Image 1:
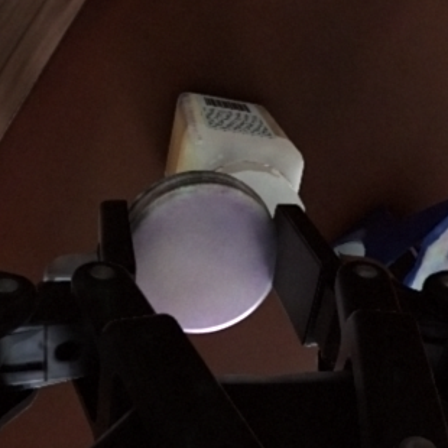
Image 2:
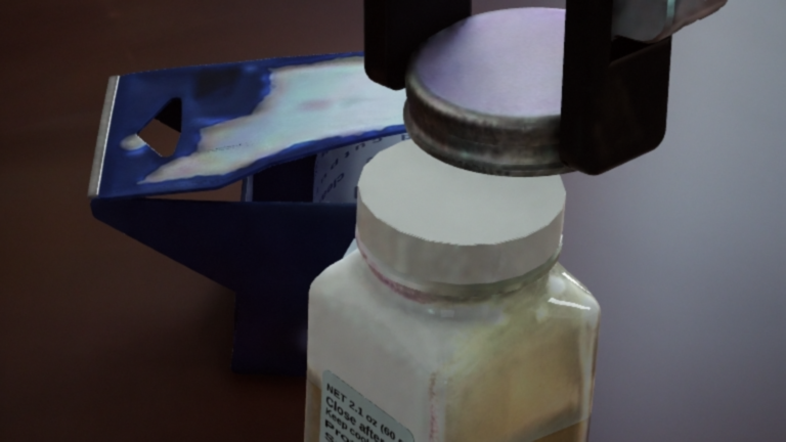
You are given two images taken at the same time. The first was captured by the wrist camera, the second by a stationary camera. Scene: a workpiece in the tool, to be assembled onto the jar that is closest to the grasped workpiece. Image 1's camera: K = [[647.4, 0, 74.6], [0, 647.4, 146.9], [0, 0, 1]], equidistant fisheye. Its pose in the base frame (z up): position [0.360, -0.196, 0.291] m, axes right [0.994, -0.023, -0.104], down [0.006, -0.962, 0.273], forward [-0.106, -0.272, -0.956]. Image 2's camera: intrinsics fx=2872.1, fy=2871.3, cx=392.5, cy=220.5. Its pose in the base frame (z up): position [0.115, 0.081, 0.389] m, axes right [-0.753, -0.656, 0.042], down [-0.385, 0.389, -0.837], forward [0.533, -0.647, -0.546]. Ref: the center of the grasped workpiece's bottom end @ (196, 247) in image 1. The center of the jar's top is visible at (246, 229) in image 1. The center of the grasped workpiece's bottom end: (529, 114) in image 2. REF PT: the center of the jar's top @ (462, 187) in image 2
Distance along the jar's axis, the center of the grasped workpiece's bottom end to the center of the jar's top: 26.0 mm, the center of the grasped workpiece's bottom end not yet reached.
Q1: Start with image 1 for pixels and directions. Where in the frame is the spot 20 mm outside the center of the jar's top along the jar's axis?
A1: (256, 256)
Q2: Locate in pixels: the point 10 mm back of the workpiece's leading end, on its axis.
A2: (202, 262)
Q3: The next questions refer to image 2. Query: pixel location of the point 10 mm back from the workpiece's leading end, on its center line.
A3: (527, 64)
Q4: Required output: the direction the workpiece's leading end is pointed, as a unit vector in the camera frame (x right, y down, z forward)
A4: [0.05, 0.85, 0.52]
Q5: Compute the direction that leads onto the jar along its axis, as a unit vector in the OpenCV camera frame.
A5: [-0.04, 0.84, 0.55]
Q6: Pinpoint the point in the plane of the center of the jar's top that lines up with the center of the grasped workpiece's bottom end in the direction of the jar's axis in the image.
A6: (519, 237)
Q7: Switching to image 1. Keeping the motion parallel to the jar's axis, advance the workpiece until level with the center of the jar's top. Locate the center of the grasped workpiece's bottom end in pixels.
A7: (190, 212)
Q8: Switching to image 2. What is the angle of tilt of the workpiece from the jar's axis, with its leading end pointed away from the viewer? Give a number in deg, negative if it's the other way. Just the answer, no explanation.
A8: -1
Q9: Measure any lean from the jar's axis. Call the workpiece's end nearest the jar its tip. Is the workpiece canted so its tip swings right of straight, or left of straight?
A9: Right
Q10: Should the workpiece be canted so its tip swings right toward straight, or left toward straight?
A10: Left
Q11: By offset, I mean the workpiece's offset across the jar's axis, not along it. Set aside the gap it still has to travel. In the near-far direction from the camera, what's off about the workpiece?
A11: It's too near the camera.
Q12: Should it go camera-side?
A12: No.
